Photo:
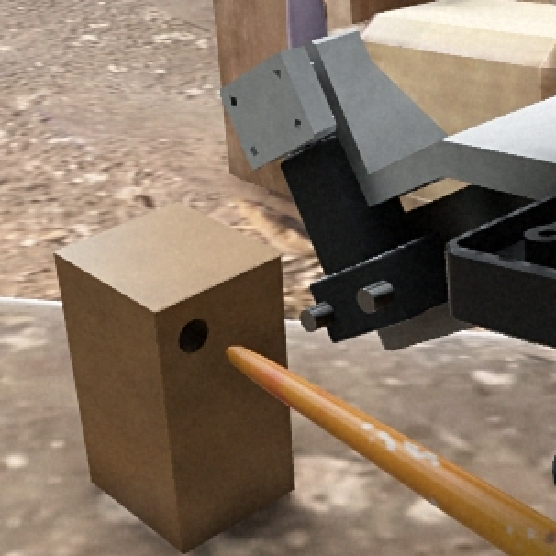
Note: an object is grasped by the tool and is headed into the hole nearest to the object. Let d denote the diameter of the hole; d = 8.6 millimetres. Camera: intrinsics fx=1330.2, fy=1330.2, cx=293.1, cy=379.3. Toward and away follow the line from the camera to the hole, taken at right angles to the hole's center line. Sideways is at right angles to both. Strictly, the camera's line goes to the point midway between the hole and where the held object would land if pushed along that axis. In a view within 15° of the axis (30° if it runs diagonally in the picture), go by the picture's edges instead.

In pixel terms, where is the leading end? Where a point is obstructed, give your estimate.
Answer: (229, 350)

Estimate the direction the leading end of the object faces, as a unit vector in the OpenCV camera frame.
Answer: [-0.68, -0.42, 0.60]

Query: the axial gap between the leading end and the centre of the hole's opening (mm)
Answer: 6

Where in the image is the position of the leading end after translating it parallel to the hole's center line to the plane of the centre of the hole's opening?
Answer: (213, 341)

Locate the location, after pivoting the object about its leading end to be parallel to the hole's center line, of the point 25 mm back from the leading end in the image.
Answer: (301, 393)

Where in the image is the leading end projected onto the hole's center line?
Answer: (209, 345)

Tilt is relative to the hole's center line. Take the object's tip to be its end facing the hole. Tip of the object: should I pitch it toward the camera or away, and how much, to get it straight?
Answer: Away, 3°

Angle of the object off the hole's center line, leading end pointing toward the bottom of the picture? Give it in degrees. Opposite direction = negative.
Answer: -1

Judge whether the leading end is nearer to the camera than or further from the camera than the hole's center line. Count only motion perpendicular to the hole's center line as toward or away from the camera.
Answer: further
